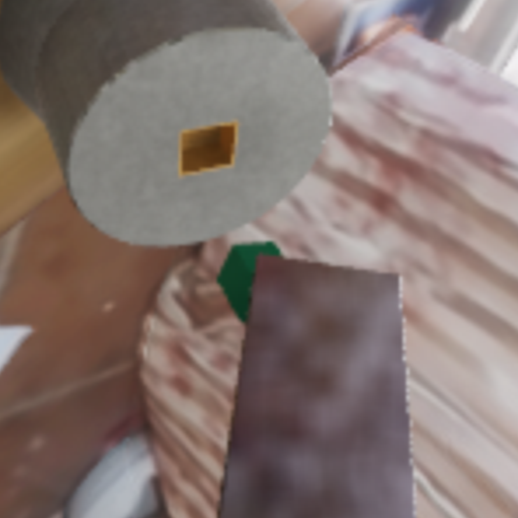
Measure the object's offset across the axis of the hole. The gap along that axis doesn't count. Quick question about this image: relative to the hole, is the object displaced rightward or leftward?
It's displaced leftward.
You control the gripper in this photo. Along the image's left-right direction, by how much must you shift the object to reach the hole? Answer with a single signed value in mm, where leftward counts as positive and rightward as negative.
-3 mm
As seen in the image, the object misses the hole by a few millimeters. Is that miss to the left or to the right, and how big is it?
To the left, 3 mm
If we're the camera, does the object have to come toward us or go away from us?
away from us
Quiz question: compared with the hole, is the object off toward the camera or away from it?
Toward it
